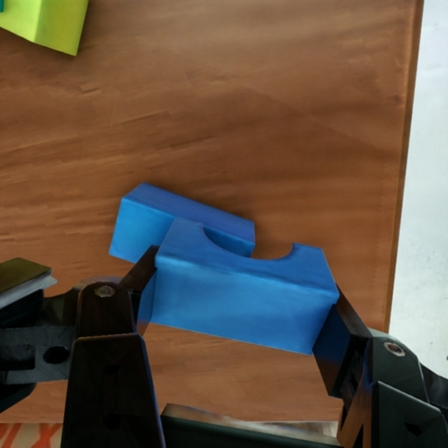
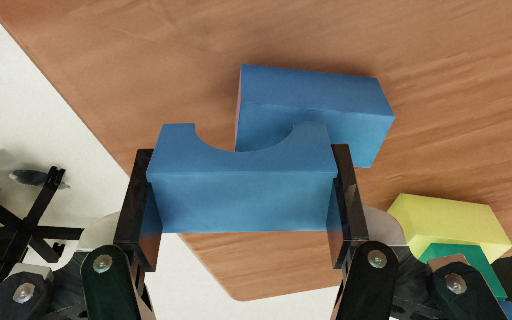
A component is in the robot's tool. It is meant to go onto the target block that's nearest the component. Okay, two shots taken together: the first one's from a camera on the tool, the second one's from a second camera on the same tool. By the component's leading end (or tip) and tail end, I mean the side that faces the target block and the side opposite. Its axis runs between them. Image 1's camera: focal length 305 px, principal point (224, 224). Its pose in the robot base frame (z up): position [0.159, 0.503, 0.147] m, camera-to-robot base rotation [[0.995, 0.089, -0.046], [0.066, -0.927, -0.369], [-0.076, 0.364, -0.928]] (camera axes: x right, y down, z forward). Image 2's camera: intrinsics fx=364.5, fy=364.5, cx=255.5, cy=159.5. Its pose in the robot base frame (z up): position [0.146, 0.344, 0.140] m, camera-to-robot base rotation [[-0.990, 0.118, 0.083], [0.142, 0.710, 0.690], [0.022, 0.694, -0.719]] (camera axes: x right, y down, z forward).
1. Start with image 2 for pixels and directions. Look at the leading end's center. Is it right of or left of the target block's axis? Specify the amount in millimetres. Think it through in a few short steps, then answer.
Leading end at (244, 151), target block at (311, 138)
Gap along the axis ≈ 4.0 mm
Pushed straight on, it lands at (244, 145)
Its miss has a component of 67.3 px left
Scale that way ≈ 2.48 px/mm
Offset = 67.3 / 2.48 = 27.1 mm
=> Left, 27.1 mm

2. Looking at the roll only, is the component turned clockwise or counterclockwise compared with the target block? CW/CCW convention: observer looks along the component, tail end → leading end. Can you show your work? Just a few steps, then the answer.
Across its leading end, its midline runs from (168, 153) to (320, 150)
Matched to the target block, that would run from (167, 144) to (318, 158)
So it's rolled about 8° counterclockwise
=> Counterclockwise

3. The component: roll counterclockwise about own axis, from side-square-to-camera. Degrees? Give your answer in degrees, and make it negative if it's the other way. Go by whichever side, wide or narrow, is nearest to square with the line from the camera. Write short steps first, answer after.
Across its leading end, its midline runs from (168, 153) to (320, 150)
Square to the camera, that would run from (168, 150) to (319, 153)
So it's rolled about 3° counterclockwise
=> +3
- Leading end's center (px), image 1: (241, 261)
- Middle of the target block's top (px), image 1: (180, 250)
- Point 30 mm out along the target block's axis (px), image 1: (161, 288)
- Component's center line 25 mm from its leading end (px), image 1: (238, 301)
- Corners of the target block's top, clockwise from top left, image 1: (120, 196), (256, 244), (233, 298), (107, 255)
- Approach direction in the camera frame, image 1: [0.08, -0.36, 0.93]
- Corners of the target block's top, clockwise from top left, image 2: (240, 101), (397, 116), (371, 169), (233, 158)
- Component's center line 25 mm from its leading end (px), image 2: (243, 196)
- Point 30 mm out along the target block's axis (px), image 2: (322, 195)
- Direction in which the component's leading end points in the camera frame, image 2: [-0.01, -0.63, 0.78]
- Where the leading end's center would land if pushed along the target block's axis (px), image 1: (241, 257)
